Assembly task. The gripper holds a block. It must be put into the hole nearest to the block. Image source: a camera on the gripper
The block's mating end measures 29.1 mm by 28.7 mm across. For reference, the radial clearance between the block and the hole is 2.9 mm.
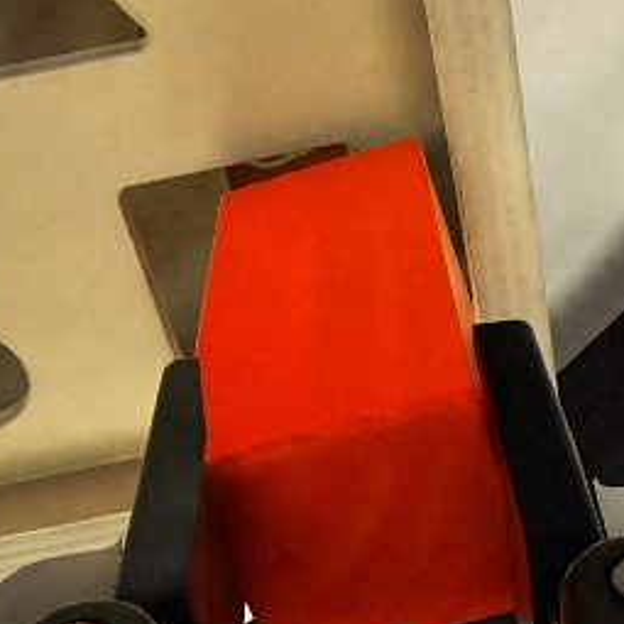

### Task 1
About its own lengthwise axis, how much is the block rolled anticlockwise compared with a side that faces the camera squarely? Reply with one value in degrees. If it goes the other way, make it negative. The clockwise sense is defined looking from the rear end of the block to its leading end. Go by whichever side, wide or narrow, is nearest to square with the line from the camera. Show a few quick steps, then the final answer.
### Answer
Across its leading end, its midline runs from (255, 278) to (444, 219)
Square to the camera, that would run from (249, 257) to (448, 241)
So it's rolled about 14° anticlockwise
Answer: +14
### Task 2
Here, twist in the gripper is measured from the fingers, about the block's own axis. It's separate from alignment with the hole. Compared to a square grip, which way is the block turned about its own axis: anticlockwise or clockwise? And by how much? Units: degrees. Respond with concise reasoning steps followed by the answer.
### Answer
Across its leading end, its midline runs from (255, 278) to (444, 219)
Square in the fingers, that would run from (250, 261) to (448, 236)
So it's rolled about 11° anticlockwise
Answer: anticlockwise, 11°
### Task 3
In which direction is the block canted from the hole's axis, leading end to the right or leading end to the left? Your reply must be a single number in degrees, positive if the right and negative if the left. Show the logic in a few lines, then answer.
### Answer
Leading end at (349, 249)
50 mm back along its center line: (367, 474)
If it were straight, that would be at (378, 496)
The difference has a component of 10.3 px to the left
At about 9.47 px/mm, that's 10.3 / 9.47 = 1.1 mm
Its rear end leans asin(1.1 / 50) = 1° that way, so its leading end points to the right
Answer: +1
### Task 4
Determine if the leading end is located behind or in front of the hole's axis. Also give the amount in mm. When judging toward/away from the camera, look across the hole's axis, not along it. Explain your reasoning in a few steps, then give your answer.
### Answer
Leading end at (349, 249), hole at (262, 266)
Gap along the axis ≈ 6.1 mm
Pushed straight in, it lands at (346, 227)
Its miss has a component of 33.8 px toward the viewer
Scale that way ≈ 5.7 px/mm
Offset = 33.8 / 5.7 = 5.9 mm
Answer: in front, 5.9 mm
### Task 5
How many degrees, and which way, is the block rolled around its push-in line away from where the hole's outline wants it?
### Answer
7° counterclockwise.
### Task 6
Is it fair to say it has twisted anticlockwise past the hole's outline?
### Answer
Yes
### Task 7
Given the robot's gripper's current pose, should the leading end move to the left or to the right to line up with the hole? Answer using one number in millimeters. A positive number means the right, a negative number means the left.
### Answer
-12.9
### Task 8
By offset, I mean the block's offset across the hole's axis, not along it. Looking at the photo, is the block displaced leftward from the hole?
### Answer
No
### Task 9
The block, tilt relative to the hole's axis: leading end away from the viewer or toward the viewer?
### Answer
away
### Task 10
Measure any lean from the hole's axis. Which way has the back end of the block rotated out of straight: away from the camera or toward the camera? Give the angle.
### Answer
Toward the camera, 4°
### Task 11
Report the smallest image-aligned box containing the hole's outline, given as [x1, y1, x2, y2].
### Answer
[114, 140, 395, 377]
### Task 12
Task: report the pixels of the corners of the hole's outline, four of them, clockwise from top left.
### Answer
(114, 189), (353, 140), (395, 334), (181, 377)
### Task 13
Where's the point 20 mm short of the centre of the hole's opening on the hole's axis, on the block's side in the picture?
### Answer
(261, 345)
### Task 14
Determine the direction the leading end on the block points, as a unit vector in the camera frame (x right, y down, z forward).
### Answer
[-0.05, -0.49, 0.87]
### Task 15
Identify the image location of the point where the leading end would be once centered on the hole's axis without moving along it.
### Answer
(262, 288)
